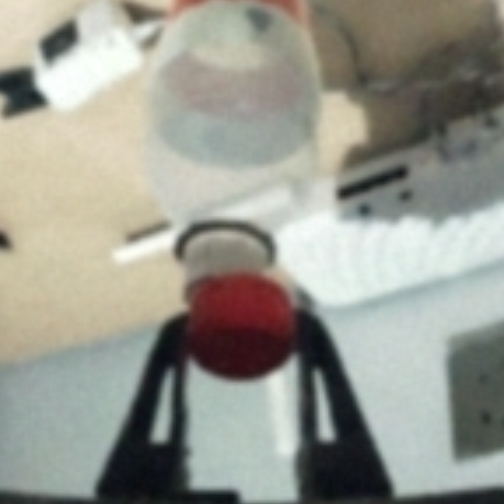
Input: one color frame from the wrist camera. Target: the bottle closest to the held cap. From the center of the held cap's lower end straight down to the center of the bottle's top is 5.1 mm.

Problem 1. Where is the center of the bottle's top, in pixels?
(223,296)
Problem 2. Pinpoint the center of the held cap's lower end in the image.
(240,309)
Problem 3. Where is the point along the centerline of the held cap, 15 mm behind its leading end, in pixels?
(241,349)
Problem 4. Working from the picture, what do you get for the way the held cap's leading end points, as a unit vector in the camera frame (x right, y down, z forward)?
[0.03, -0.64, 0.77]
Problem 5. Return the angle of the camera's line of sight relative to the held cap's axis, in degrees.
50 degrees
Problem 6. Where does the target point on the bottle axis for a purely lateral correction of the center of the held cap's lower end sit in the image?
(222,311)
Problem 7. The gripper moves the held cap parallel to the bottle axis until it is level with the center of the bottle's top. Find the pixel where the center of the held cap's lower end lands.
(241,293)
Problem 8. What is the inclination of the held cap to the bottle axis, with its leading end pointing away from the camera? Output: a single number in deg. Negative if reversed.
+12
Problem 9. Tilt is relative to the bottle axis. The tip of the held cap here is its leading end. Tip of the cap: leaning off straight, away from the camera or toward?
Away
